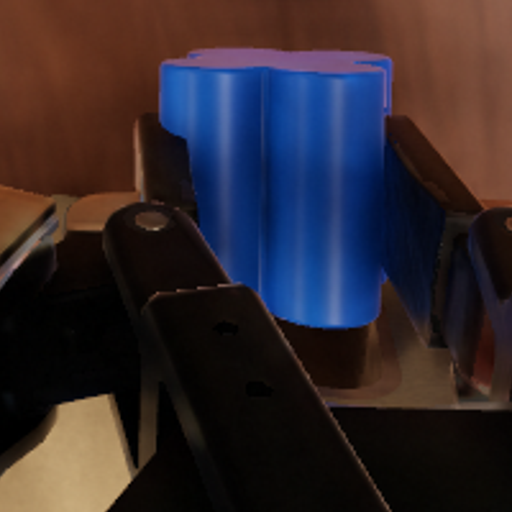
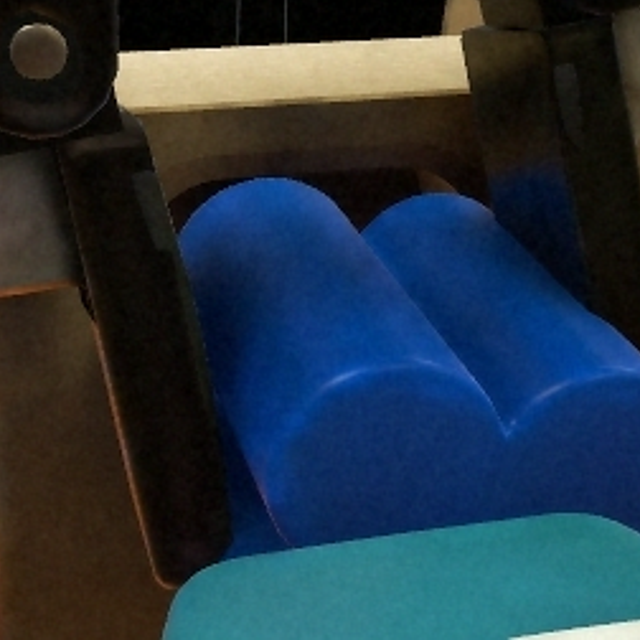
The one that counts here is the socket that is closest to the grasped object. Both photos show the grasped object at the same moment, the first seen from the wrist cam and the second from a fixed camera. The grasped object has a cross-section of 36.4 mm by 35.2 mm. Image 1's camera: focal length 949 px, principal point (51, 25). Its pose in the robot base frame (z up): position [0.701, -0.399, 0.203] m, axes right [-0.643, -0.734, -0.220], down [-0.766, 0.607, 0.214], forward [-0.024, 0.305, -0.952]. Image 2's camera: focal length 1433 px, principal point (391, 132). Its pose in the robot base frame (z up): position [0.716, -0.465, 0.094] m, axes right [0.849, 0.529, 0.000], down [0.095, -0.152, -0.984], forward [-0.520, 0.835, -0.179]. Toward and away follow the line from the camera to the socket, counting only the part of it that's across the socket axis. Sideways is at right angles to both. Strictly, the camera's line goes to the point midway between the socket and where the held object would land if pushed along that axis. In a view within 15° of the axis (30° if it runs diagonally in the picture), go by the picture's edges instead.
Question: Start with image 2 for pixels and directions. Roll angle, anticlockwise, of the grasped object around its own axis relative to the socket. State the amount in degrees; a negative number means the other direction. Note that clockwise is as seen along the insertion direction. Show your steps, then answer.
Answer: Across its leading end, its midline runs from (154, 335) to (489, 351)
Matched to the socket, that would run from (152, 367) to (493, 321)
So it's rolled about 11° clockwise
Answer: -11
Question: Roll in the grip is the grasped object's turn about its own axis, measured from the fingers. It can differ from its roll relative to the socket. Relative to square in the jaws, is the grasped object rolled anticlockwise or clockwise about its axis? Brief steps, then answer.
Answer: Across its leading end, its midline runs from (154, 335) to (489, 351)
Square in the fingers, that would run from (155, 391) to (492, 299)
So it's rolled about 19° clockwise
Answer: Clockwise
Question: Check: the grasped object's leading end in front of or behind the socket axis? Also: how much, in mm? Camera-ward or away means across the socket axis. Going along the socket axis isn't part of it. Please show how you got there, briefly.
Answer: Image 2: leading end at (329, 343), socket at (312, 335)
Image 1: leading end at (274, 284), socket at (270, 321)
Let g be the gap along the axis, d the offset away from image 2's camera, and s the offset to the right in image 2
s ≈ 1.0 mm
In image 2 it looks 1.6 mm out along the axis: 0.36 g + 0.93 d - 0.01 s = 1.6
In image 1 it looks 6.2 mm out along the axis: 0.87 g + 0.41 d - 0.26 s = 6.2
Solving: g = 8.1 mm, d = -1.4 mm
Answer: 1.4 mm in front
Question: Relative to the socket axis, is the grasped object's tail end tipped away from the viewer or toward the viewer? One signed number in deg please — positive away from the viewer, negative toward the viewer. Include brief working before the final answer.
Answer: If it were straight, the grasped object would be seen about 22° from end-on
It's seen about 31° from end-on
Its tail end leans 31 - 22 = 9° away from the viewer, so its leading end points toward the viewer
Answer: +9
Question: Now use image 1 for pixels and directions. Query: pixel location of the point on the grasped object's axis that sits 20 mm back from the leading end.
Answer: (276, 172)
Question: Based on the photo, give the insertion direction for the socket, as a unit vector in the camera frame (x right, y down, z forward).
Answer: [-0.05, 0.97, 0.23]
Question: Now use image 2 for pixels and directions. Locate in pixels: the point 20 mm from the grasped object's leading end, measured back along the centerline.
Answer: (391, 441)
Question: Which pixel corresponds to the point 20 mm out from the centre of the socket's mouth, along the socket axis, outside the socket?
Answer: (352, 401)
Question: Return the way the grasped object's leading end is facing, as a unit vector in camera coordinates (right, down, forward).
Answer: [-0.32, -0.31, 0.90]
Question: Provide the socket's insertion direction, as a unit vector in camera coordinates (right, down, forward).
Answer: [-0.24, -0.17, 0.96]
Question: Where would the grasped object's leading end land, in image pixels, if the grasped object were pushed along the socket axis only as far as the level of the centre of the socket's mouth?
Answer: (314, 320)
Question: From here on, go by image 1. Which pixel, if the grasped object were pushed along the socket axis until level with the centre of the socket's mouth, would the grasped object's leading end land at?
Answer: (269, 326)
